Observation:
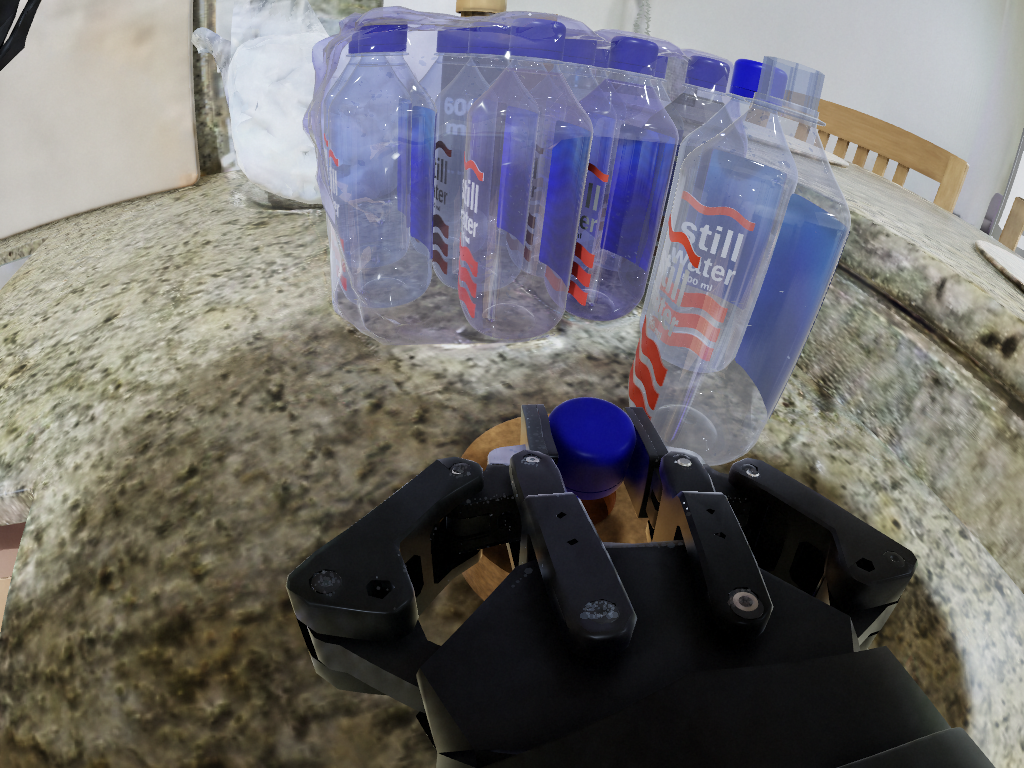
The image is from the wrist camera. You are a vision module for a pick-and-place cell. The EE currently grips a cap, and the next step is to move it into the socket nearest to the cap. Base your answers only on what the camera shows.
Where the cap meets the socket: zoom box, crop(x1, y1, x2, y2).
crop(450, 370, 660, 580)
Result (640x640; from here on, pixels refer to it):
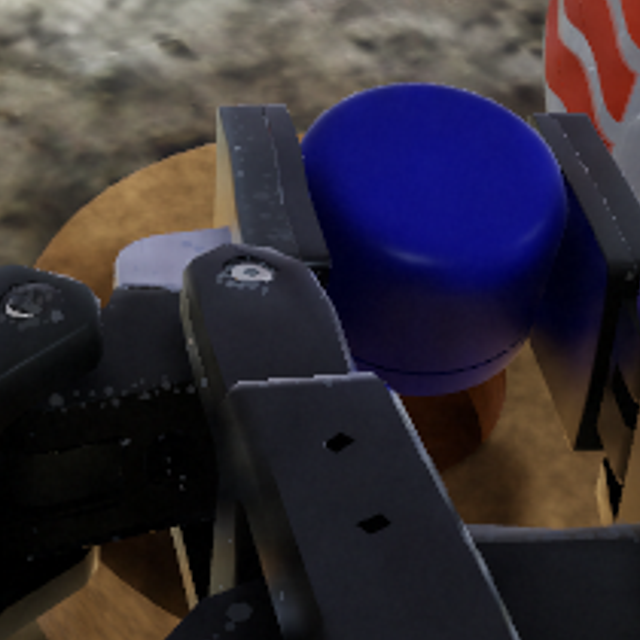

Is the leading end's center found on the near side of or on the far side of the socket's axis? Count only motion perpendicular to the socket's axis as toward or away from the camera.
Far side

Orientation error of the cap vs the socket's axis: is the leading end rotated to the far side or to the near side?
Far side

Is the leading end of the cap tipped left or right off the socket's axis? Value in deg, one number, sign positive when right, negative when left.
+1

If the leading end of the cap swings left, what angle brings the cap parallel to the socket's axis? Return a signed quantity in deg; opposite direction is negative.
+1
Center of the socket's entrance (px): (360, 361)
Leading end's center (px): (405, 292)
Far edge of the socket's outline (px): (388, 259)
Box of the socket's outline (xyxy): [210, 253, 506, 483]
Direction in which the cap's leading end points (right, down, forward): [-0.06, 0.76, 0.65]
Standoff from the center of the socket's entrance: 8.2 mm
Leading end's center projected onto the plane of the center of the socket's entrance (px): (391, 340)
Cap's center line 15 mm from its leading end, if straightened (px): (431, 196)
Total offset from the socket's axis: 5.2 mm
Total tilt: 3 deg
